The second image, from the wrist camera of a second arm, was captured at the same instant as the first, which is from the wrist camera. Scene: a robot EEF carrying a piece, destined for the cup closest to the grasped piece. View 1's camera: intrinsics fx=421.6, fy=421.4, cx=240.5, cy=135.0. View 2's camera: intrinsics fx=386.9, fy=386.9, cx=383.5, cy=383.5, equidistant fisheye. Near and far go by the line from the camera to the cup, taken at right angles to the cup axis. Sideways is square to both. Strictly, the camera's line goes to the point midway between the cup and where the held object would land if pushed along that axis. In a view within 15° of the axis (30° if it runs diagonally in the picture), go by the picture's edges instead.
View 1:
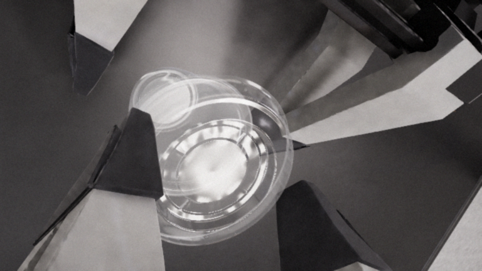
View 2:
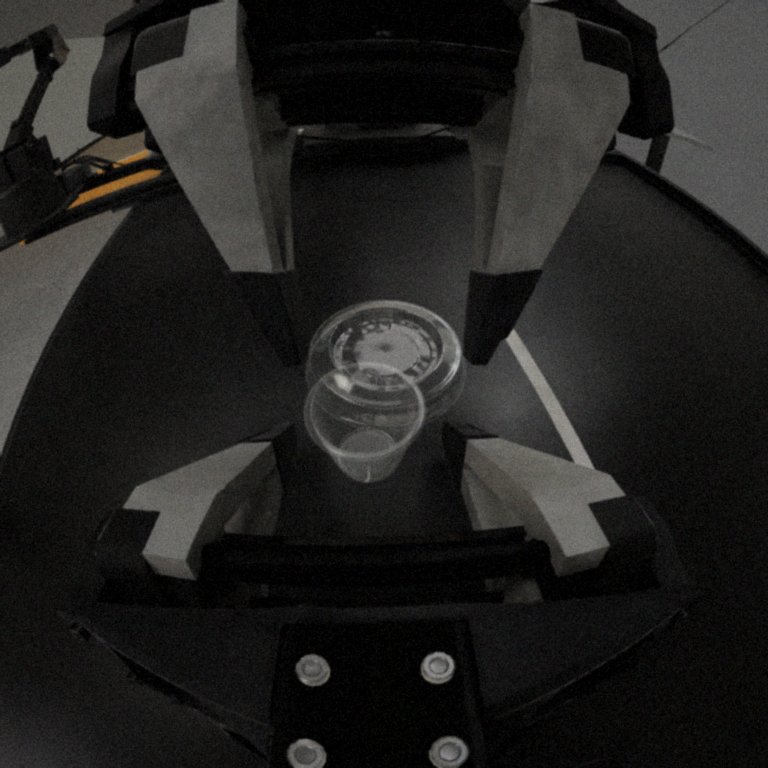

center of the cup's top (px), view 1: [192, 140]
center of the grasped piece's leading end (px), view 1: [207, 162]
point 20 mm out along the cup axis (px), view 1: [213, 172]
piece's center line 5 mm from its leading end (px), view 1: [213, 172]
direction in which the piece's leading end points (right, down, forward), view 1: [-0.38, -0.44, 0.81]
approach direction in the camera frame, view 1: [-0.39, -0.44, 0.81]
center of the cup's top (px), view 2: [364, 405]
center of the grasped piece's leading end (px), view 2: [386, 363]
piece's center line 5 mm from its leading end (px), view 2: [386, 351]
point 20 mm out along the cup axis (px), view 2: [361, 367]
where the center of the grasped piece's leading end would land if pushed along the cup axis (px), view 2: [386, 415]
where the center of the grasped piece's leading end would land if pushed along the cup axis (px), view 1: [179, 119]
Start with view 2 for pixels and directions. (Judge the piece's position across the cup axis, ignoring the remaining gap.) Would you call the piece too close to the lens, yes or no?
Yes
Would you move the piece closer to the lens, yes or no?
No
